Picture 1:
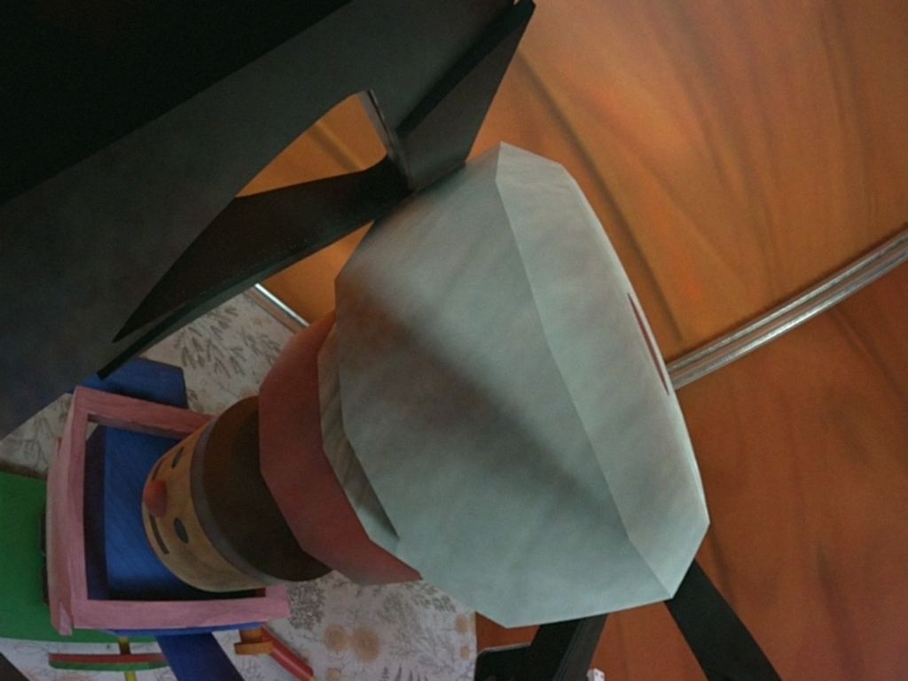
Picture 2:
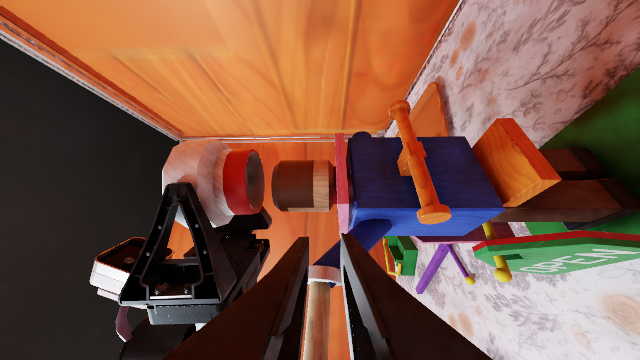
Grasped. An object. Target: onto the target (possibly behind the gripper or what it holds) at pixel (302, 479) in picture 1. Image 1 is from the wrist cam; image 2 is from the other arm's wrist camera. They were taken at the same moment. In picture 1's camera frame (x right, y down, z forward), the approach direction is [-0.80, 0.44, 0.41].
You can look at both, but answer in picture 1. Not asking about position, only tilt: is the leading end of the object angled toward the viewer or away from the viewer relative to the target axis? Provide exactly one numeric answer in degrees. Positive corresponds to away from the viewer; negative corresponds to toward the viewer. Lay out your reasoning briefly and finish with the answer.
If it were straight, the object would be seen about 50° from end-on
It's seen about 50° from end-on
Its rear end leans 50 - 50 = 0°
Final answer: 0
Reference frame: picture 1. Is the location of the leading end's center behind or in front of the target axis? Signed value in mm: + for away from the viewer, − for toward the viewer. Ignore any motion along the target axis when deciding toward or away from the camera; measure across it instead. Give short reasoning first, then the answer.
Picture 1: leading end at (368, 451), target at (302, 479)
Picture 2: leading end at (256, 181), target at (277, 185)
Let g be the gap along the axis, d the offset away from picture 1's camera, and s the offset downward in picture 1
s ≈ -0.1 mm
In picture 1 it looks 15.5 mm out along the axis: 0.66 g + 0.75 d = 15.5
In picture 2 it looks 18.1 mm out along the axis: 0.97 g + 0.14 d + 0.2 s = 18.1
Solving: g = 18.0 mm, d = 4.8 mm
Final answer: +4.8
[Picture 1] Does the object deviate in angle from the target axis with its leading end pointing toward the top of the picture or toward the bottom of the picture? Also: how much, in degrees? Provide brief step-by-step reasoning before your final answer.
Leading end at (368, 451)
50 mm back along its center line: (593, 366)
If it were straight, that would be at (586, 349)
The difference has a component of 18.1 px toward the bottom of the picture
At about 6.03 px/mm, that's 18.1 / 6.03 = 3.0 mm
Its rear end leans asin(3.0 / 50) = 3° that way, so its leading end points toward the top of the picture
Final answer: Up, 3 degrees
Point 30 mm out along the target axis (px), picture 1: (398, 438)
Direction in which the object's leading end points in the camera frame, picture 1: [-0.82, 0.38, 0.42]
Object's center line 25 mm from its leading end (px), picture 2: (228, 182)
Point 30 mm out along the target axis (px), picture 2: (244, 185)
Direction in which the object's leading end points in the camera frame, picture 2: [1.00, -0.05, 0.01]
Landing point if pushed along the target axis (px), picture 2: (276, 181)
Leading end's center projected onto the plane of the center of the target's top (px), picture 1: (316, 473)
